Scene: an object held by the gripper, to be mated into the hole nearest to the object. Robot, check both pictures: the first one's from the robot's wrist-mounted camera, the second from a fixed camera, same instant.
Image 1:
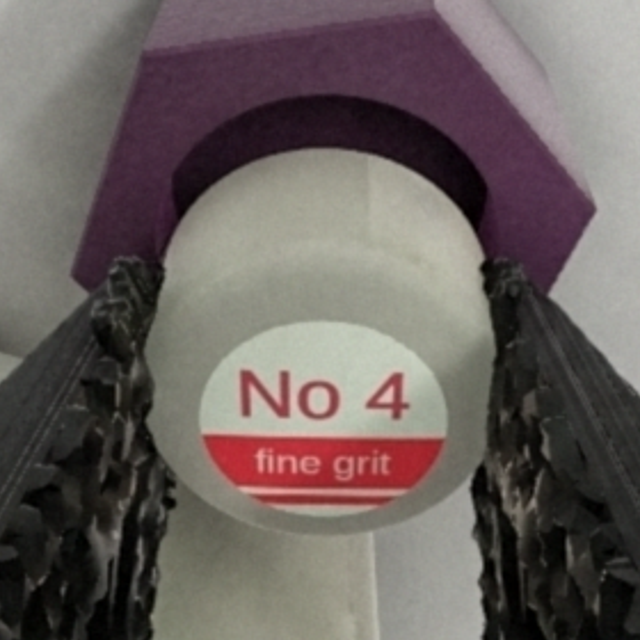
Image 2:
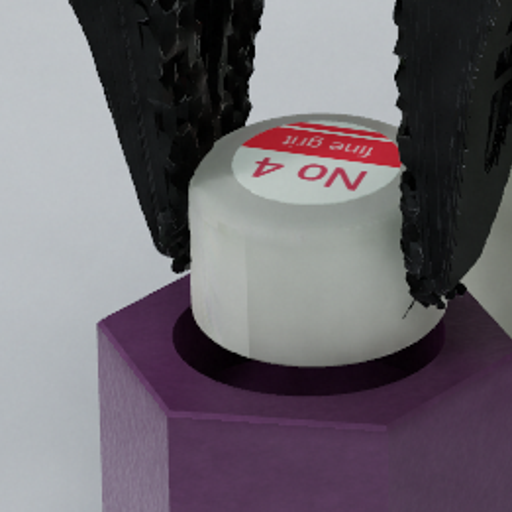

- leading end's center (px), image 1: (325, 296)
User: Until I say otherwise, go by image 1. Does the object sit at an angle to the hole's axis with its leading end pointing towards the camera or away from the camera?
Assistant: away
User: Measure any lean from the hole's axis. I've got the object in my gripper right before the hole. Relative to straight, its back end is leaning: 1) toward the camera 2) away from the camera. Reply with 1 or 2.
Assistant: 1
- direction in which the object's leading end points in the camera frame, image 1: [-0.02, -0.34, 0.94]
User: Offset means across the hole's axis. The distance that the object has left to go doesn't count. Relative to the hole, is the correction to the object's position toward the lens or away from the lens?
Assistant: Toward the lens
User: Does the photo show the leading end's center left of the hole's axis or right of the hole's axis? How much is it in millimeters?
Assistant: left, 0.1 mm
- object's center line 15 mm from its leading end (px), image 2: (315, 190)
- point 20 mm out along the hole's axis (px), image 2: (307, 179)
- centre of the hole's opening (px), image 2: (309, 333)
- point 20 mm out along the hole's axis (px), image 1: (323, 388)
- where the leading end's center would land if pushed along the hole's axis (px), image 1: (325, 280)
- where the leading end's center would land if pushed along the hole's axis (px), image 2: (320, 321)
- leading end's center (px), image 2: (319, 301)
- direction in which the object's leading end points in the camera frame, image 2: [0.02, 0.85, 0.52]
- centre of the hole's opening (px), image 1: (327, 250)
